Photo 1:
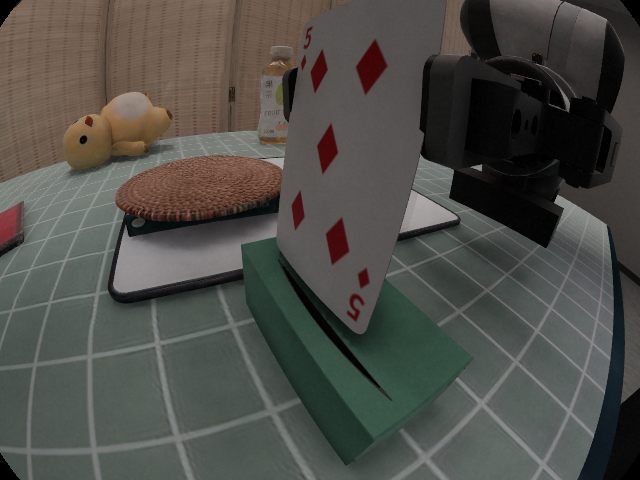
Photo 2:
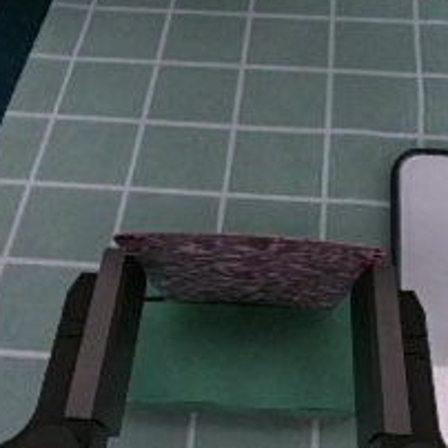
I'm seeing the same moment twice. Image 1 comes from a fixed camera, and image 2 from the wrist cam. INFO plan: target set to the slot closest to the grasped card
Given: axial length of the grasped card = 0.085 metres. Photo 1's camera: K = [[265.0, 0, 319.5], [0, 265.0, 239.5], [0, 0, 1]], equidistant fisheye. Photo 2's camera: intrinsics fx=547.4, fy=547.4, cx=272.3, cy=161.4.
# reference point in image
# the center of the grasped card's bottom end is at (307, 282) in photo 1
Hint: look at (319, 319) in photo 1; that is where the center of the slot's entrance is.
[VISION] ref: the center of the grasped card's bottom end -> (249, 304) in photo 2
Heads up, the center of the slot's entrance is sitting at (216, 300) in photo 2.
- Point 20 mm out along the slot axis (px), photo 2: (210, 283)
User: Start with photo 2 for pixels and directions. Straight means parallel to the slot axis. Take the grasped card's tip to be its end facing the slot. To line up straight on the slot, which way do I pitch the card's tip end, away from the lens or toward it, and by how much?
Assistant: Toward the lens, 6°
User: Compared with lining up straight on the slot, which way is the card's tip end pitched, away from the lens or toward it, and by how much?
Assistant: Away from the lens, 6°
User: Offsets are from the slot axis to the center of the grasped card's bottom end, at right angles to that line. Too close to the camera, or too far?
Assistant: Too close.
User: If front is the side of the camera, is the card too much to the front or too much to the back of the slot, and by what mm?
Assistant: Too much to the front, 6 mm.
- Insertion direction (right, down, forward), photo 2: [0.01, 0.48, 0.88]
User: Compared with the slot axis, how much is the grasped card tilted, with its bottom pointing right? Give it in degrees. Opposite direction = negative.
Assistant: -1
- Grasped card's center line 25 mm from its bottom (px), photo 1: (319, 210)
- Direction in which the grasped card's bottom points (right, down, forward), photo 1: [-0.15, 0.89, 0.44]
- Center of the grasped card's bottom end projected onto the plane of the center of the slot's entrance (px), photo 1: (306, 292)
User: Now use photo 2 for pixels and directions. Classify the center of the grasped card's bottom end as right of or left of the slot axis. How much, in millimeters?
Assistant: Right, 10 mm
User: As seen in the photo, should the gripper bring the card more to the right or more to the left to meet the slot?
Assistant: It should bring it more to the left.
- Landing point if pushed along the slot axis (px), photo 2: (250, 308)
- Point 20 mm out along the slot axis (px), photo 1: (326, 268)
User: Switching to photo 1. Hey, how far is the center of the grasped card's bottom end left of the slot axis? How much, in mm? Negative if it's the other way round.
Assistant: 5
